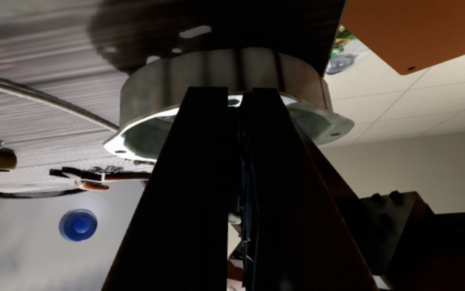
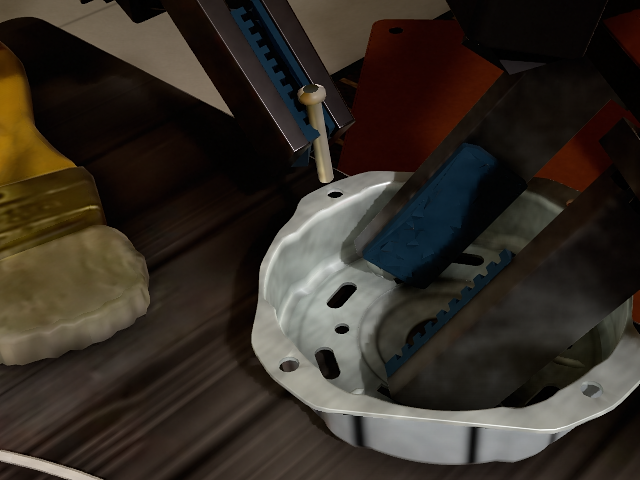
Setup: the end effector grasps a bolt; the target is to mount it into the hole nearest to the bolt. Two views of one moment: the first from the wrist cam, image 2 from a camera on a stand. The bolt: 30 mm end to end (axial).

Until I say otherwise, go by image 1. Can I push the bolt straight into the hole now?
No. Tilt the bolt's rear end 5° right, pivoting on its leading end. Shift the bolt 3.3 mm farther from the camera. Then guide it straight in.

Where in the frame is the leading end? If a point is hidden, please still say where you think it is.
(231, 107)

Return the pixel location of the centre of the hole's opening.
(231, 102)

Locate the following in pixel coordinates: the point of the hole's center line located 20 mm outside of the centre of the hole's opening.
(238, 172)

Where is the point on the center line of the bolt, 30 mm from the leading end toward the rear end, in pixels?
(230, 222)

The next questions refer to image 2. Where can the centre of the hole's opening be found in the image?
(335, 193)

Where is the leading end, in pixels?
(326, 179)

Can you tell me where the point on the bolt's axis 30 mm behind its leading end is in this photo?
(310, 89)

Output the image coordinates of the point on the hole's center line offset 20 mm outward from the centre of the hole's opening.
(330, 132)

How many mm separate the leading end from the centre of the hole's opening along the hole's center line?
2.9 mm

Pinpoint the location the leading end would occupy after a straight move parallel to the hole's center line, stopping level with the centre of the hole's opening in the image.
(327, 188)

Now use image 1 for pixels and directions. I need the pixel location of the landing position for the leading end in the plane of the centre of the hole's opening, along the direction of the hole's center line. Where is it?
(230, 97)
